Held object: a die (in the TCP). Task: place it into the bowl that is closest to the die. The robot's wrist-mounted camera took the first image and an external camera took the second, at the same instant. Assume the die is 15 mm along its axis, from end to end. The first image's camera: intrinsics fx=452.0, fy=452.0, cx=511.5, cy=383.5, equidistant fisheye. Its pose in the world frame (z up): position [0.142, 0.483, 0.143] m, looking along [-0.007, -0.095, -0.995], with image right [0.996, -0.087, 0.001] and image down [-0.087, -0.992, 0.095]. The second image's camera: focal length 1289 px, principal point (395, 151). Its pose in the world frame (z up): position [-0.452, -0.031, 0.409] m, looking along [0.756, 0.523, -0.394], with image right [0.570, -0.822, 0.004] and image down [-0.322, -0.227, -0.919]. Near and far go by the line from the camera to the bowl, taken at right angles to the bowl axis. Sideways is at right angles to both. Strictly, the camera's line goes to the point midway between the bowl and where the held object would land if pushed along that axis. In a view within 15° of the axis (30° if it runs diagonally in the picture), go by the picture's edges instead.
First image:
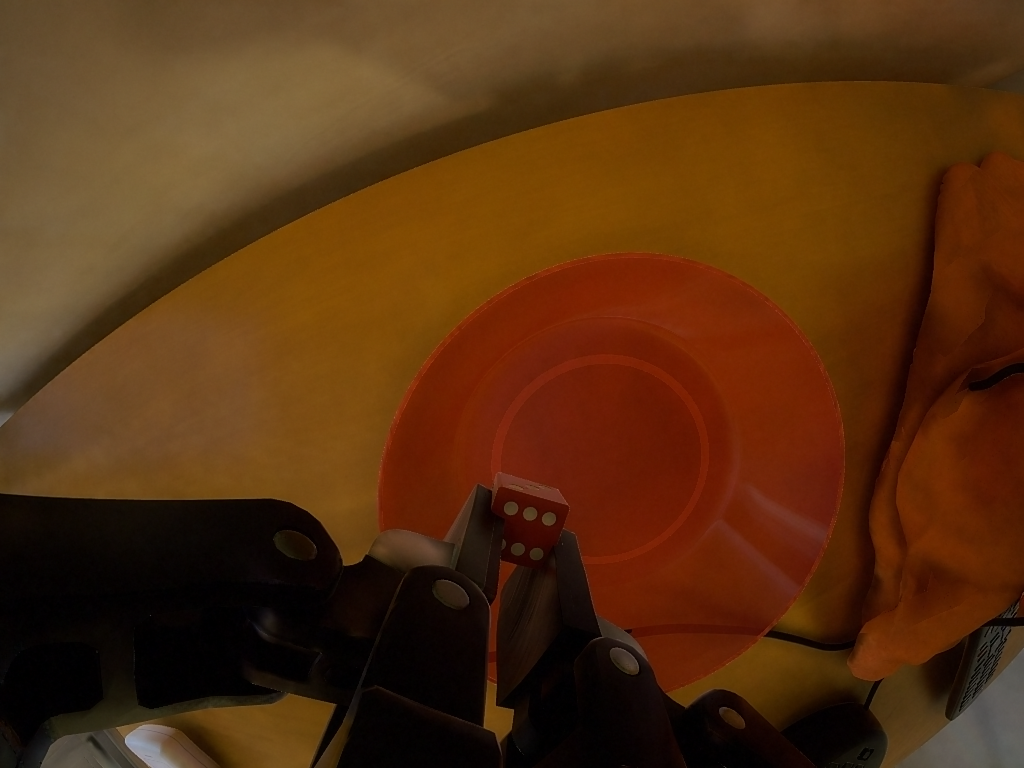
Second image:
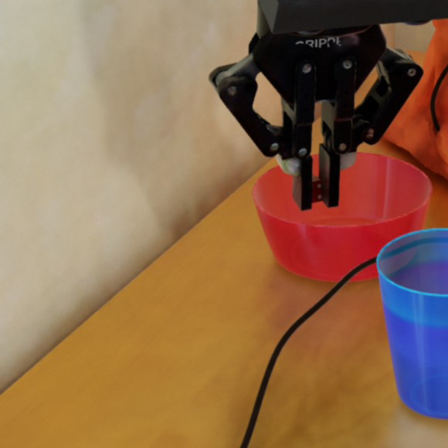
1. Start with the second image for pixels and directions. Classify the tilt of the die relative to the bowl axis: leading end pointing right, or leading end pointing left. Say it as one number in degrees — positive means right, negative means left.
1
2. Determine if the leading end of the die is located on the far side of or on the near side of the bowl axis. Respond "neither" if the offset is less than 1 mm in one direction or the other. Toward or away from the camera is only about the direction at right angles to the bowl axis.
Near side
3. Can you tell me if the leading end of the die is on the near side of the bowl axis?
Yes
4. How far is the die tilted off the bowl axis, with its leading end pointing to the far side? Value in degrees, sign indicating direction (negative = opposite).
-6
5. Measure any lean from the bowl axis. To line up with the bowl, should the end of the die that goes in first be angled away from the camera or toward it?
away
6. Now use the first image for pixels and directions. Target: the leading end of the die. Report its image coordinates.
(518, 510)
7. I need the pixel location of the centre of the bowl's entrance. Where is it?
(639, 516)
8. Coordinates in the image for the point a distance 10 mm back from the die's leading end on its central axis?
(522, 524)
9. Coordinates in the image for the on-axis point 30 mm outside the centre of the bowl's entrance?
(683, 579)
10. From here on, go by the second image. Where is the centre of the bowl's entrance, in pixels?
(342, 188)
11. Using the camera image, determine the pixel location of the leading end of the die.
(309, 199)
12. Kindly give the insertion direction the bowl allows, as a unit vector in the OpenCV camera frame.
[0.00, 0.92, 0.39]
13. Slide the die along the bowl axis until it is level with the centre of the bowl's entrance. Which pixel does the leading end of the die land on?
(309, 201)
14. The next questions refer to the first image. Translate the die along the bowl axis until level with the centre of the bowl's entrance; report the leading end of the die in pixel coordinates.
(518, 508)
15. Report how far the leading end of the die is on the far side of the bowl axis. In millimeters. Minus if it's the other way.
-13.2
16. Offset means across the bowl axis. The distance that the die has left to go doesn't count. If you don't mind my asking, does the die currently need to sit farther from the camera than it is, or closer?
farther
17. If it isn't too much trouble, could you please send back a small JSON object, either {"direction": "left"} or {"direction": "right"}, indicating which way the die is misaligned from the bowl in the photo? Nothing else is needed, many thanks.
{"direction": "left"}
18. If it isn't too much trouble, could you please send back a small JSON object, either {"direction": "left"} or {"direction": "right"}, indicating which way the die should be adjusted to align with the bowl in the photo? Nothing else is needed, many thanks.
{"direction": "right"}
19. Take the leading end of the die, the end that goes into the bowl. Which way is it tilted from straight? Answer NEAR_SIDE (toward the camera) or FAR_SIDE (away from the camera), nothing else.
FAR_SIDE
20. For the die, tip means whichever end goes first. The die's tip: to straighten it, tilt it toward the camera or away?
Toward, by 3°.
